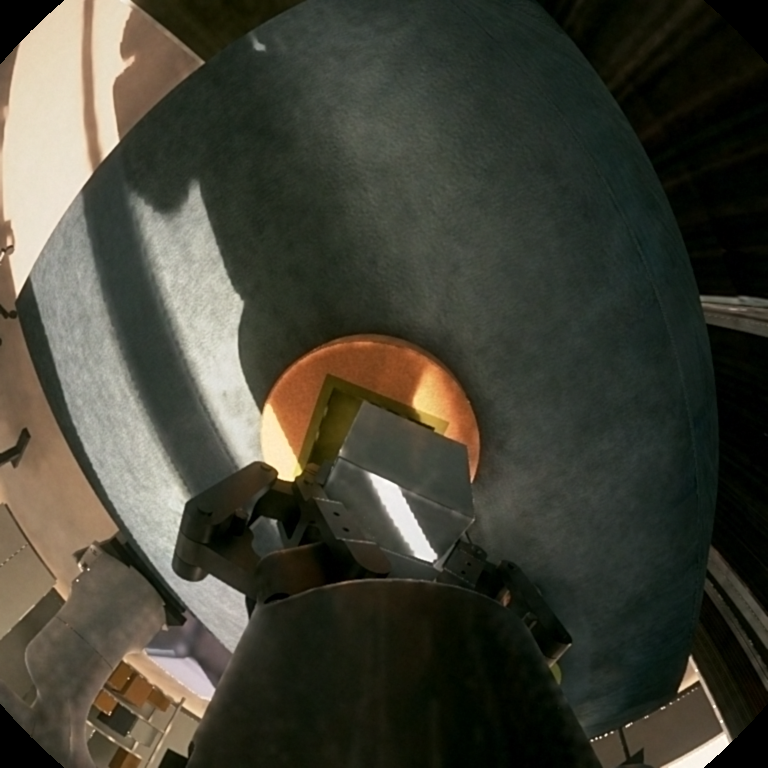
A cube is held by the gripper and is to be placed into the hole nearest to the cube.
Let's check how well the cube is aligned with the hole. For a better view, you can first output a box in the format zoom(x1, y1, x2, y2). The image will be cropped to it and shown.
zoom(250, 310, 590, 650)
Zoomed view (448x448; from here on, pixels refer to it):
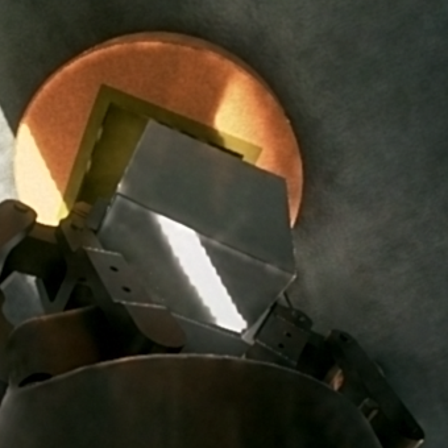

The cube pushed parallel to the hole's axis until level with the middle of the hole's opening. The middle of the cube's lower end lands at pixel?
[191, 189]

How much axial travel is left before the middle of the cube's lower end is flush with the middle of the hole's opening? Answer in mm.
21.1 mm

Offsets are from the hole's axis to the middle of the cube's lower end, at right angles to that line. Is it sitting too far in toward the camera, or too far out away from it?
Too far in toward the camera

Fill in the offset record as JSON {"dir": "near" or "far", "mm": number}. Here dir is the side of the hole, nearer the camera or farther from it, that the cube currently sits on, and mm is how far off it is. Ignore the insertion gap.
{"dir": "near", "mm": 5.3}

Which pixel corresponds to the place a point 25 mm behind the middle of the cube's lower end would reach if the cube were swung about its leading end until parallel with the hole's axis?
[184, 236]

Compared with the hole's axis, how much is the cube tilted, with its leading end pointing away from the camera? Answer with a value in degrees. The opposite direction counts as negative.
-1

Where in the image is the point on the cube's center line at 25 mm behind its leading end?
[184, 237]

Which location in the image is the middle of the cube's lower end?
[188, 208]

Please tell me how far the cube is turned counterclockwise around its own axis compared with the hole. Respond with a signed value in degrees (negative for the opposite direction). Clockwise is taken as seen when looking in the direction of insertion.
-2

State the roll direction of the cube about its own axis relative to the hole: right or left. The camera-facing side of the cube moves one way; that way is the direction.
right
